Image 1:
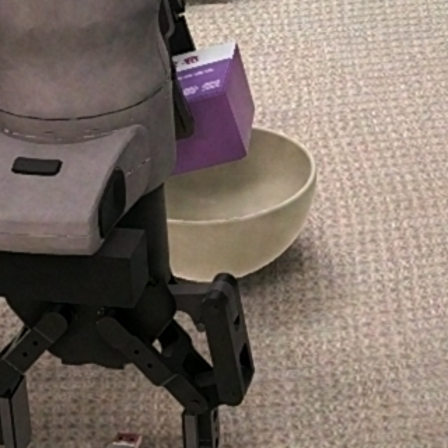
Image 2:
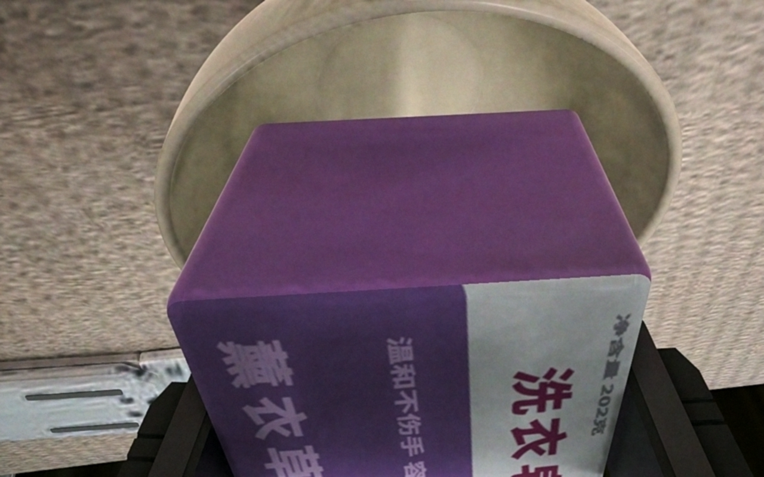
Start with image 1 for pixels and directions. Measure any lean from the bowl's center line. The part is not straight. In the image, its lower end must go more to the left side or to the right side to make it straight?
left

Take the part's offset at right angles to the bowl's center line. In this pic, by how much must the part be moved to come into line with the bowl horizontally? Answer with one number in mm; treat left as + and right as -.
-8.2 mm
